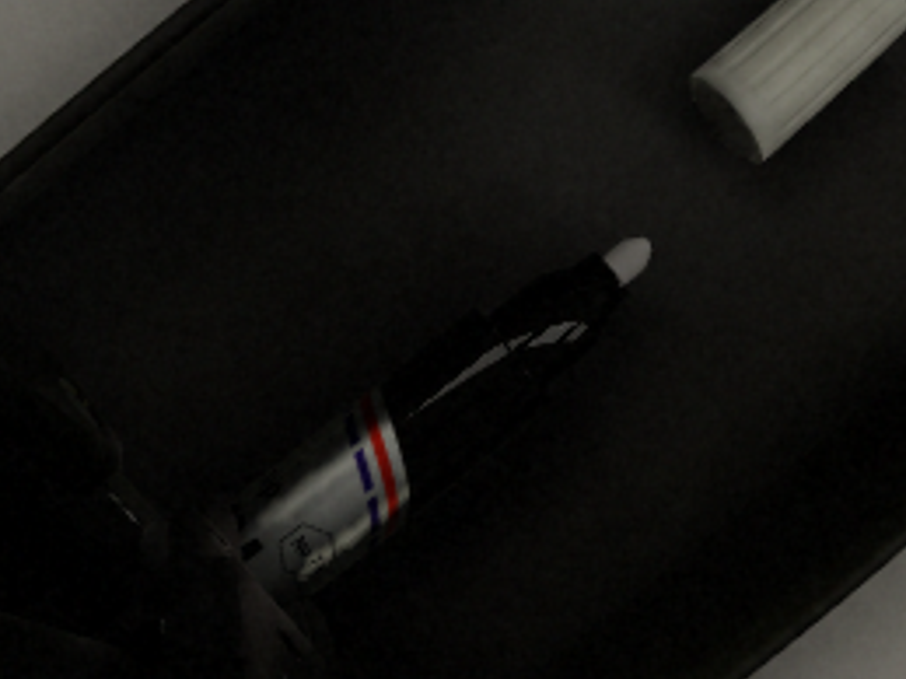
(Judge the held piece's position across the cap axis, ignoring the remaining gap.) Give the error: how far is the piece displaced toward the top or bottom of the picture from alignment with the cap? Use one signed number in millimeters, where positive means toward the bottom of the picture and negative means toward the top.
+5 mm
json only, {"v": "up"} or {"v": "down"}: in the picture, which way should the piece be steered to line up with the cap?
{"v": "up"}
